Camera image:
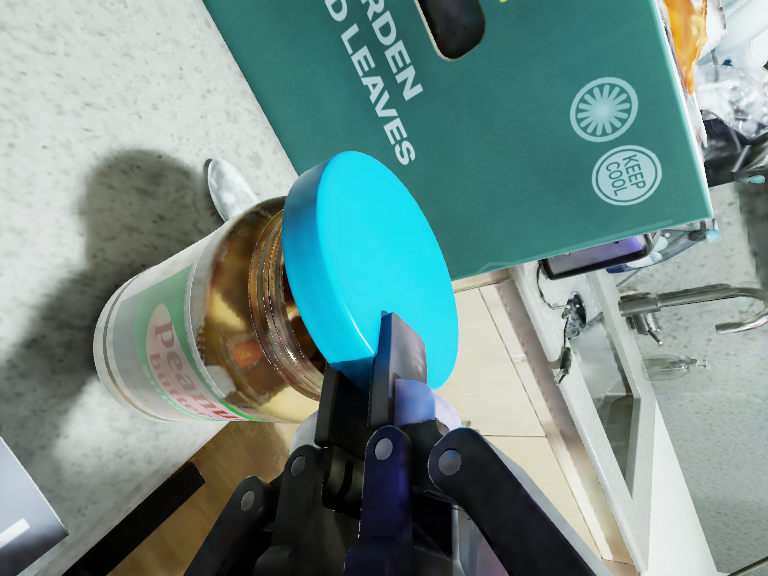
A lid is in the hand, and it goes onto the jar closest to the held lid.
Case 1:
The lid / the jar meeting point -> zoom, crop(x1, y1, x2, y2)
crop(180, 120, 560, 500)
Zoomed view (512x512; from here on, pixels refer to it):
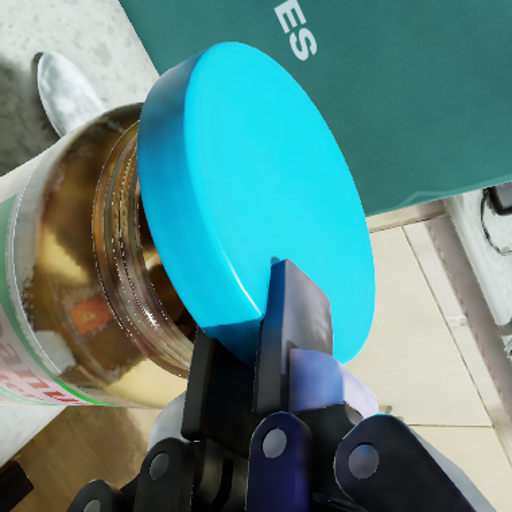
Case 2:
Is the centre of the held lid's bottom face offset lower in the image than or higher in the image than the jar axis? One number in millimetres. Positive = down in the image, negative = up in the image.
-3.6
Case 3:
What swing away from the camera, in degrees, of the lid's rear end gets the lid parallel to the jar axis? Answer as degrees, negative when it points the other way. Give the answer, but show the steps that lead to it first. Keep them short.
If it were straight, the lid would be seen about 49° from end-on
It's seen about 60° from end-on
Its rear end leans 60 - 49 = 11° away from the camera, so its leading end points towards the camera
=> -11
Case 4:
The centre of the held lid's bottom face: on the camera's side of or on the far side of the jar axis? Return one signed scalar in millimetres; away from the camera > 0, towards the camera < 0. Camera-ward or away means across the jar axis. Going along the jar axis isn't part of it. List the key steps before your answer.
Leading end at (254, 215), jar at (244, 230)
Gap along the axis ≈ 11.5 mm
Pushed straight on, it lands at (227, 222)
Its miss has a component of 14.6 px towards the camera
Scale that way ≈ 2.21 px/mm
Offset = 14.6 / 2.21 = 6.6 mm
=> -6.6
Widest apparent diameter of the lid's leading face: 332 px
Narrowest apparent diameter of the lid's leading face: 168 px
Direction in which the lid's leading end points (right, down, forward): [-0.82, 0.32, 0.47]
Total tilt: 12°
